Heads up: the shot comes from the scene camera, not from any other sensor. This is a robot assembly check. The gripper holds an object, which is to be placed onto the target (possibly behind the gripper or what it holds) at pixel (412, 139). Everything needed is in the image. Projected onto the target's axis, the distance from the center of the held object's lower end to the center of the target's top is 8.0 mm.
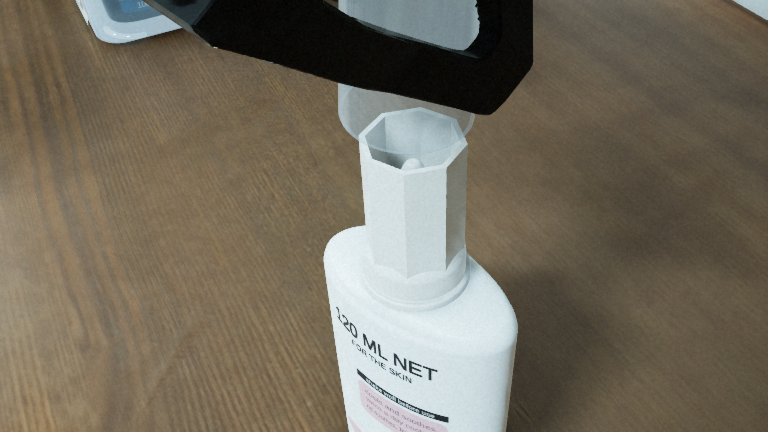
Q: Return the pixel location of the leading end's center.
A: (406, 109)
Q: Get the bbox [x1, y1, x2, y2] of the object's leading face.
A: [338, 69, 474, 155]
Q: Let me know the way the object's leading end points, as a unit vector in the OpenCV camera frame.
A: [-0.02, 0.70, 0.72]
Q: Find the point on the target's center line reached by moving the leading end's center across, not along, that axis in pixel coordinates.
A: (411, 112)
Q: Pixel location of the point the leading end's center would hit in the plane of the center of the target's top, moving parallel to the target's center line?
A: (407, 137)
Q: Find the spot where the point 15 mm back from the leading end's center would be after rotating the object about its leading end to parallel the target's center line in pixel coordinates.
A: (404, 53)
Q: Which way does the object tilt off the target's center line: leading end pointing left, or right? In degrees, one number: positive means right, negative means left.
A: -4
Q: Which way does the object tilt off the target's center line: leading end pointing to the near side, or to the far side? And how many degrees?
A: 2 degrees to the far side
